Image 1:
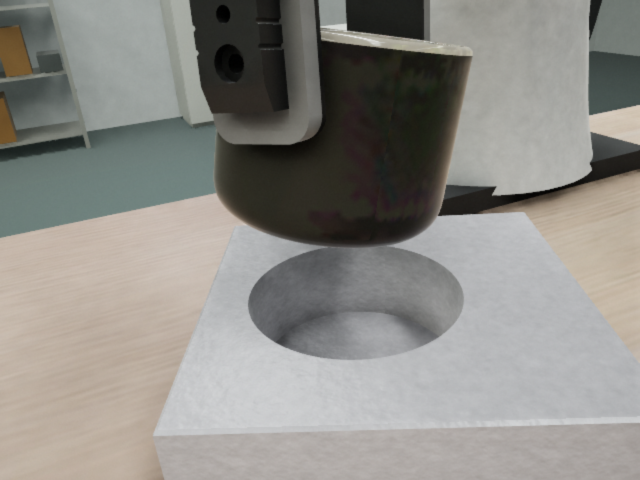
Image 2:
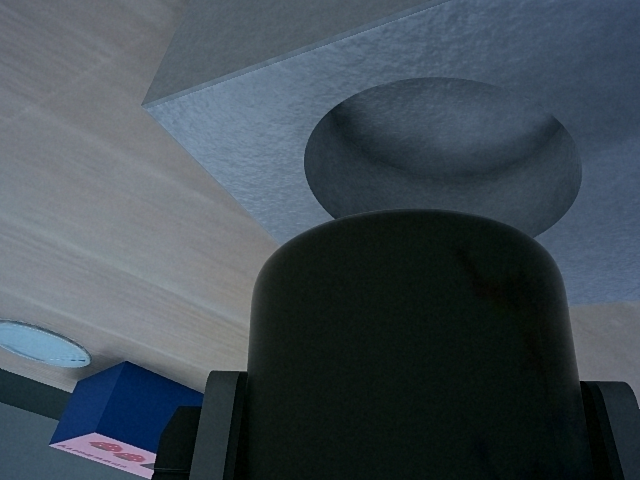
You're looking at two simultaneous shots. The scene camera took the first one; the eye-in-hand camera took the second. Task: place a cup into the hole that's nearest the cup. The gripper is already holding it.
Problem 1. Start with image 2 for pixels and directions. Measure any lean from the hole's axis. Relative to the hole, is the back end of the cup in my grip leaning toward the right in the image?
Yes
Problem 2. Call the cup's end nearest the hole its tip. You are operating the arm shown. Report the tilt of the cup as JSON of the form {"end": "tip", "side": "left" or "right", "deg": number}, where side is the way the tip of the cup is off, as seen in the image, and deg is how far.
{"end": "tip", "side": "left", "deg": 8}
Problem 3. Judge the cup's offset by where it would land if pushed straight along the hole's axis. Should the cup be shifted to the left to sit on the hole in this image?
No
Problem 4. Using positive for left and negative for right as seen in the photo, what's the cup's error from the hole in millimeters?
+4.9 mm
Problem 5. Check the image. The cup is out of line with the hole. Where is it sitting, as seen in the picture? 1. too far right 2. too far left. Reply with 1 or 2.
2
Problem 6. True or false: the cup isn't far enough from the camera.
True
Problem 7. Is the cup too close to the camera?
Yes.
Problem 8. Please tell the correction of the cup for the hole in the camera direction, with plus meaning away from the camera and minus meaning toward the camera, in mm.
+5.3 mm
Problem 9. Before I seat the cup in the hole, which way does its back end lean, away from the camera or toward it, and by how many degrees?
Away from the camera, by 7 degrees.
